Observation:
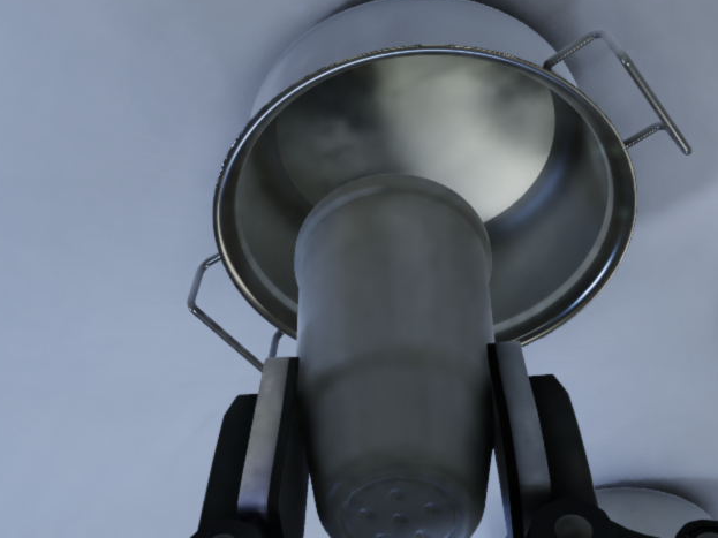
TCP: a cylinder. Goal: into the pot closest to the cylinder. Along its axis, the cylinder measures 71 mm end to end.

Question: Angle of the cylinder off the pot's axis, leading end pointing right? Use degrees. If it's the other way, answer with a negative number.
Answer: 0.4
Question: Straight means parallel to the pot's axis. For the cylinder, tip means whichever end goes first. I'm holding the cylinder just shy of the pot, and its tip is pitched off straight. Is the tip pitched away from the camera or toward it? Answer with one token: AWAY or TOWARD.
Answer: AWAY
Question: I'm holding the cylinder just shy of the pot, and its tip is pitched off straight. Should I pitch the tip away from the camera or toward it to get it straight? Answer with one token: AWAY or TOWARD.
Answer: TOWARD
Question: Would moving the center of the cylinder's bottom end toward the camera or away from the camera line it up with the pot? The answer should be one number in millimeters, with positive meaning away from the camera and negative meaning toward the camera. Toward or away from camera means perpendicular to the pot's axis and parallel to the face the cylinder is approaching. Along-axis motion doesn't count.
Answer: -4
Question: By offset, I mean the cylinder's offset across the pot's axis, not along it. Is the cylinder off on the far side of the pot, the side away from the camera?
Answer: Yes
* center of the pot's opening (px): (424, 228)
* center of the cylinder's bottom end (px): (392, 254)
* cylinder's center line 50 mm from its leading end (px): (397, 417)
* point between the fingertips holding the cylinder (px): (396, 377)
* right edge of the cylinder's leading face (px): (489, 248)
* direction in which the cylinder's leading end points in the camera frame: [0.00, -0.44, 0.90]
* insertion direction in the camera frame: [-0.01, -0.54, 0.84]
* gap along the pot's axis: 4 mm
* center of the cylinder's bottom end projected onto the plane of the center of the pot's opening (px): (392, 244)
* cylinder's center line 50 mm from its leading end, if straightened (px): (401, 439)
